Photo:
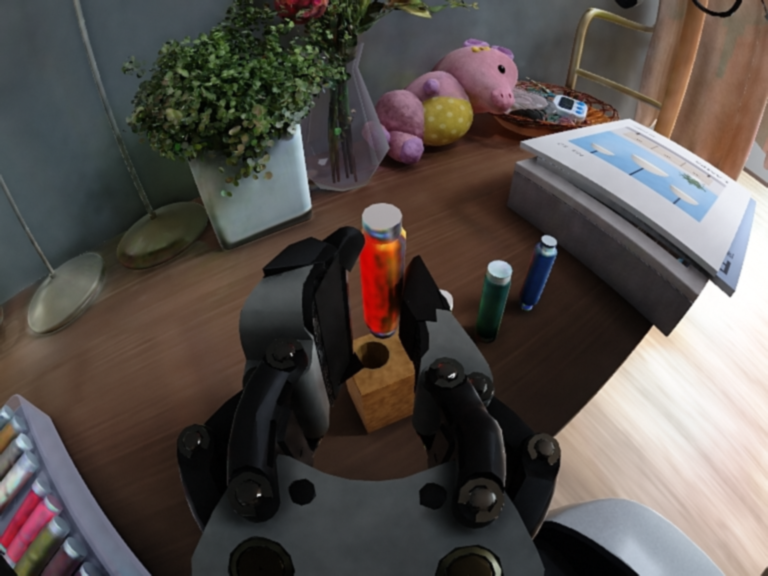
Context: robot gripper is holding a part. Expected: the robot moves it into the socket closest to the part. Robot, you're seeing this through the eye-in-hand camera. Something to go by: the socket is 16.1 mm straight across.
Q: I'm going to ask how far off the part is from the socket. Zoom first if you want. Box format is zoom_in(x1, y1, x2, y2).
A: zoom_in(290, 260, 470, 440)
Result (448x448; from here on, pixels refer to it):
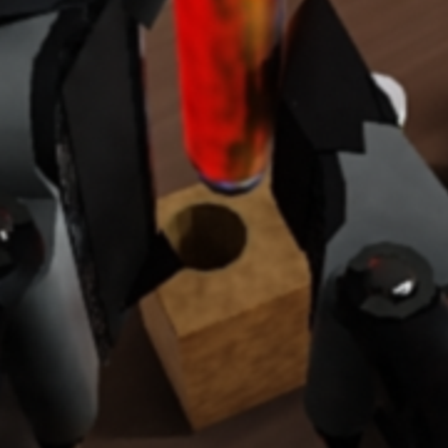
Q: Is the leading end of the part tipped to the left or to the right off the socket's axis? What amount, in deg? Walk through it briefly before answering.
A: Leading end at (231, 166)
30 mm back along its center line: (230, 59)
If it were straight, that would be at (226, 45)
The difference has a component of 3.0 px to the right
At about 6.71 px/mm, that's 3.0 / 6.71 = 0.4 mm
Its top leans asin(0.4 / 30) = 1° that way, so its leading end points to the left
Answer: 1° left
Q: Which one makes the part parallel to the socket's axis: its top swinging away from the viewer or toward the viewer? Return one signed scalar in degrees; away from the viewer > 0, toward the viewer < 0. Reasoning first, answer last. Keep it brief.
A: If it were straight, the part would be seen about 37° from end-on
It's seen about 32° from end-on
Its top leans 37 - 32 = 5° toward the viewer, so its leading end points away from the viewer
Answer: +5
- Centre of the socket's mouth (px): (206, 236)
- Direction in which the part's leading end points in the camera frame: [0.00, 0.62, 0.79]
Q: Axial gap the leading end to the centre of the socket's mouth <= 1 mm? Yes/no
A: No
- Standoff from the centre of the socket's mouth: 21.8 mm
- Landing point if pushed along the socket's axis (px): (234, 234)
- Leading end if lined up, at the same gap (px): (200, 168)
